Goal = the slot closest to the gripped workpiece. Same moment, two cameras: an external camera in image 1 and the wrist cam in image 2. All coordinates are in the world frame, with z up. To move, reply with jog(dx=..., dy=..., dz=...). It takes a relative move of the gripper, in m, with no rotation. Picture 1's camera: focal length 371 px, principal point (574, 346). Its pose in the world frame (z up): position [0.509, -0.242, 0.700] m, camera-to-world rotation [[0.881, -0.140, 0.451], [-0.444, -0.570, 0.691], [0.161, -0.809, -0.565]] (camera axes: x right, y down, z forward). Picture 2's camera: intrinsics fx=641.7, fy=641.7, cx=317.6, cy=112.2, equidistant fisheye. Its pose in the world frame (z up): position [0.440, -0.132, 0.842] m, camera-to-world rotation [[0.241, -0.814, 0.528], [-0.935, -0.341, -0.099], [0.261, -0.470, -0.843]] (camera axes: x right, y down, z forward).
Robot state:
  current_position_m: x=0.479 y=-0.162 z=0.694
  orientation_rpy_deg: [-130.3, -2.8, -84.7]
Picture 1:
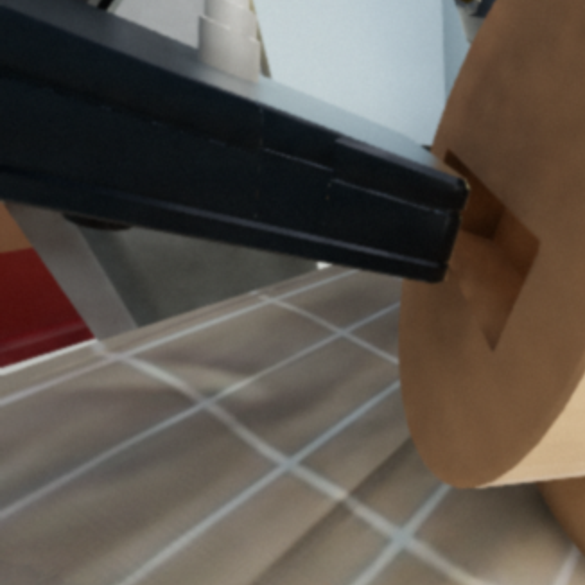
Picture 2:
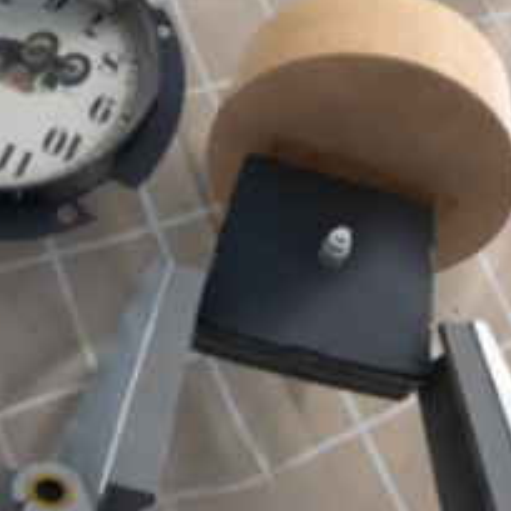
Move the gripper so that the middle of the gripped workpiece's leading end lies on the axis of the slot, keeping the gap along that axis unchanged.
jog(dx=-0.001, dy=-0.007, dz=-0.001)

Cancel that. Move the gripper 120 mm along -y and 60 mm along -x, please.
jog(dx=-0.060, dy=-0.120, dz=0.000)
